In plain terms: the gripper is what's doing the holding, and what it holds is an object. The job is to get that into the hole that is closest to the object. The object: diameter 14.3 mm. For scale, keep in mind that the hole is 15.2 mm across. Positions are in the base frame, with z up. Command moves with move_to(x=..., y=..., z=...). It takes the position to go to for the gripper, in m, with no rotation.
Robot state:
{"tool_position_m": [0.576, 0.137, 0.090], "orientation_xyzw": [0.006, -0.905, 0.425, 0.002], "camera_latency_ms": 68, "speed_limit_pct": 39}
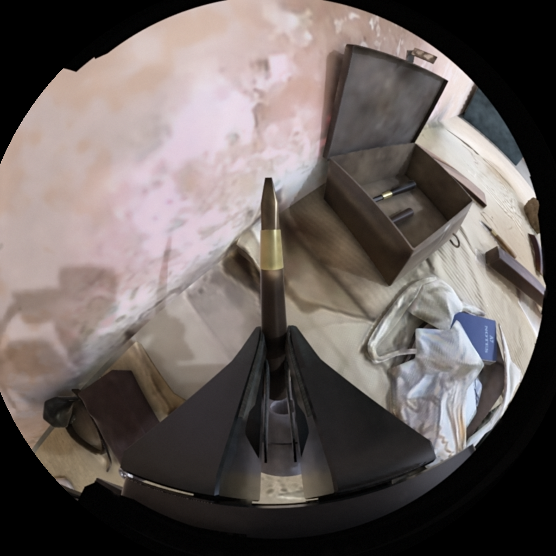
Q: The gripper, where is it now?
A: [0.576, 0.137, 0.090]
